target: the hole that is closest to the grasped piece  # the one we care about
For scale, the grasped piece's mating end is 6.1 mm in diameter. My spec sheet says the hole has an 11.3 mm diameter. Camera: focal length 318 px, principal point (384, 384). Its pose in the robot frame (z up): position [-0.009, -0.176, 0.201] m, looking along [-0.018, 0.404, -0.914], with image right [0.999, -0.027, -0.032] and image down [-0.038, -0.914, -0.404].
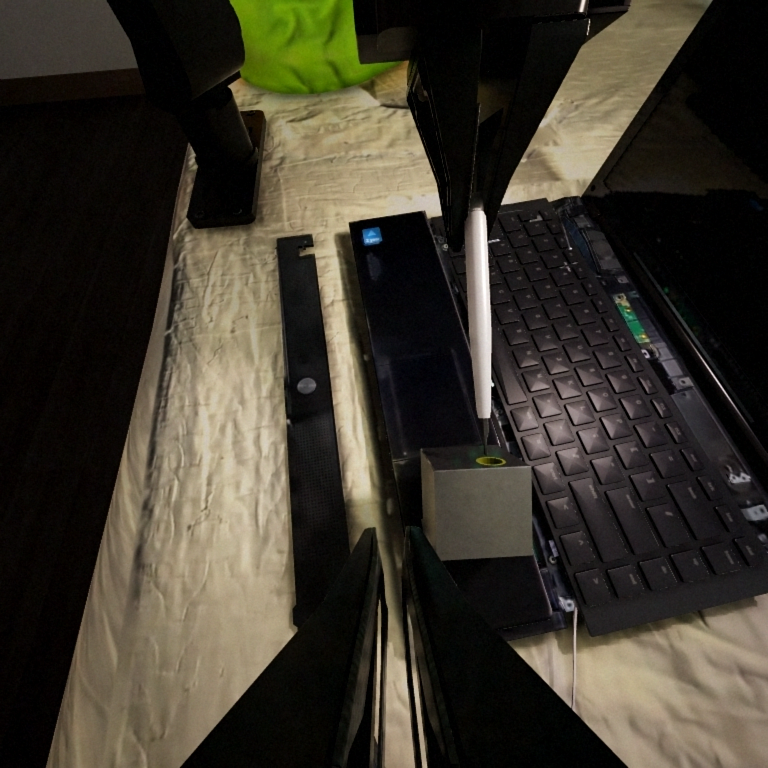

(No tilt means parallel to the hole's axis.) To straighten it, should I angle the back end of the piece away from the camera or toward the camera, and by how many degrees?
Toward the camera, 4.2 degrees
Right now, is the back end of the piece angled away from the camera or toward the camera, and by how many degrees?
Away from the camera, 4.2 degrees
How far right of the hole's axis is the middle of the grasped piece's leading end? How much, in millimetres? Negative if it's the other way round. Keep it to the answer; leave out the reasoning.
-2.2
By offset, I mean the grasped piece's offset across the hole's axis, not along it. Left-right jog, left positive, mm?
-2.2 mm
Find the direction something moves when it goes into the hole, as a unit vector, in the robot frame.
[0.00, -0.89, -0.45]
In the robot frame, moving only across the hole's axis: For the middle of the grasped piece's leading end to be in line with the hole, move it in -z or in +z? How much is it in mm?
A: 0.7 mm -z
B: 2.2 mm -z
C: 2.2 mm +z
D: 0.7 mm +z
B
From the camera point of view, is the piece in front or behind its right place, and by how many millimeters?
In front, 3.2 mm
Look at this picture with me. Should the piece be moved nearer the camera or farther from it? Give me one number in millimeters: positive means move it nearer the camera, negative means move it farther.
-3.2 mm
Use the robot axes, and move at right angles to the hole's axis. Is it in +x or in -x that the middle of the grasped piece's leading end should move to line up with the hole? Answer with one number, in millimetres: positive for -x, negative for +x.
-3.0
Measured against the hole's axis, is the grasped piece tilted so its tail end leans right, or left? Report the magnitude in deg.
left, 1.2°
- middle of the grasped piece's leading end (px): (485, 457)
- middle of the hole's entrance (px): (490, 461)
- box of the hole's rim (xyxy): [478, 457, 502, 464]
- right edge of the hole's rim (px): (502, 461)
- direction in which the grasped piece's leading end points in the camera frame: [0.04, 1.00, -0.03]
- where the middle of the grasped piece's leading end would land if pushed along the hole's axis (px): (486, 462)
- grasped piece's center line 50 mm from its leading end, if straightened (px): (483, 353)
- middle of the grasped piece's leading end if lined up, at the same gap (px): (490, 455)
